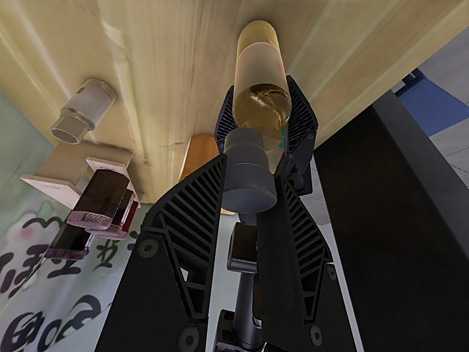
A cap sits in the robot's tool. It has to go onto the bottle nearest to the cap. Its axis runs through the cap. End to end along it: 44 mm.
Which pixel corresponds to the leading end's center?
[244, 142]

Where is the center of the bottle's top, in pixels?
[262, 140]

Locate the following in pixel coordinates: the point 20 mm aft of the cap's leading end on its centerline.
[244, 166]

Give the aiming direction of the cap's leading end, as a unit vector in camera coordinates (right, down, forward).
[0.04, -0.83, 0.55]

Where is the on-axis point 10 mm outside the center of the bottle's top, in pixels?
[263, 151]

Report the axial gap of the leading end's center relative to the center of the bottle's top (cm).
0.27

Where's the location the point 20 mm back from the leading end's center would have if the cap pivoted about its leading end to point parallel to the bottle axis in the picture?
[243, 167]

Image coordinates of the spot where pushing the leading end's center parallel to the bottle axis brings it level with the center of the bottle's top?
[244, 139]

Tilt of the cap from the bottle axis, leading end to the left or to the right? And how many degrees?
1.1° left

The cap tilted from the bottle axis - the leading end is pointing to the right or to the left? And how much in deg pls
1.1° left

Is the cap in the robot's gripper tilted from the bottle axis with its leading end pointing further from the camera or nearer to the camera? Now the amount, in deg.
2.9° further

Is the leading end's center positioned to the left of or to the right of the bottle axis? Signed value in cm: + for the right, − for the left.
-1.27
